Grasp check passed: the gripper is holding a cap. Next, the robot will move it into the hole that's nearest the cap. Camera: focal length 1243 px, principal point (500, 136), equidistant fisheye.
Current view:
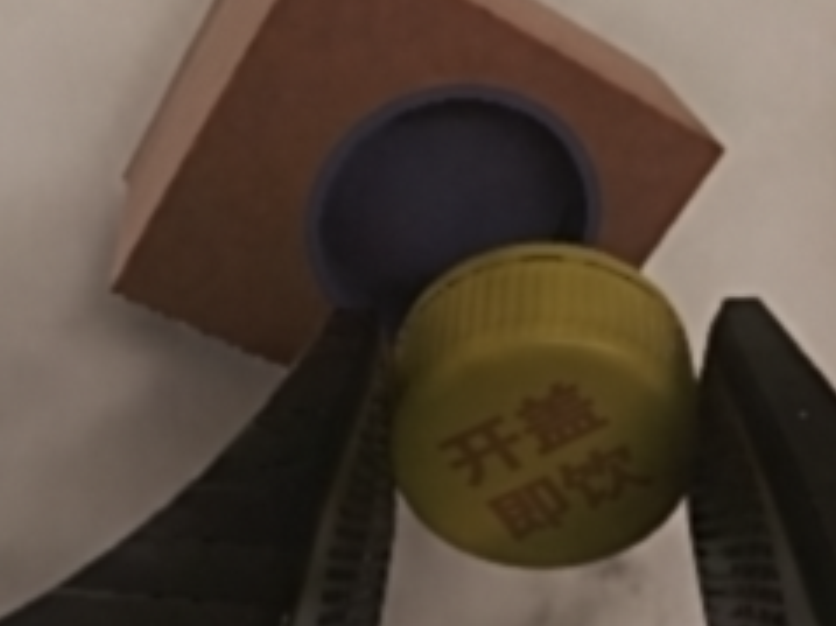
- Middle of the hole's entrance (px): (455, 226)
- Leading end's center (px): (543, 370)
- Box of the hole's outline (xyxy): [319, 98, 587, 341]
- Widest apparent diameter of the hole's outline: 272 px
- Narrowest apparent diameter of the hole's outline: 238 px
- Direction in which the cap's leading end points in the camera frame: [0.02, -0.41, 0.91]
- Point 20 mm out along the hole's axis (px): (487, 313)
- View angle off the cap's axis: 35°
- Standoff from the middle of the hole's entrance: 21.8 mm
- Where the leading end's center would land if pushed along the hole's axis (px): (501, 270)
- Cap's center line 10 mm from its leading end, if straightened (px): (566, 425)

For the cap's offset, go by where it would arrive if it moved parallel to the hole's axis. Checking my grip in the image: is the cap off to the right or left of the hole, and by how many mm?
Right, 3.2 mm

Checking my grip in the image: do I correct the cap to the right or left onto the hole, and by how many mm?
Left, 3.2 mm

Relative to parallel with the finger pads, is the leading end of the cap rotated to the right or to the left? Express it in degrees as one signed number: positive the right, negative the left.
0

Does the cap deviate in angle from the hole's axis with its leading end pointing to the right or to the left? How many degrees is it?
Right, 12°

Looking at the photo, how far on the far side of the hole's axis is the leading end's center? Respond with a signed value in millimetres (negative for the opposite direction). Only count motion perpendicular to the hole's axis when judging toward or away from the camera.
7.9

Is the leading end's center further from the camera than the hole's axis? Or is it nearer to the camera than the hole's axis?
Further
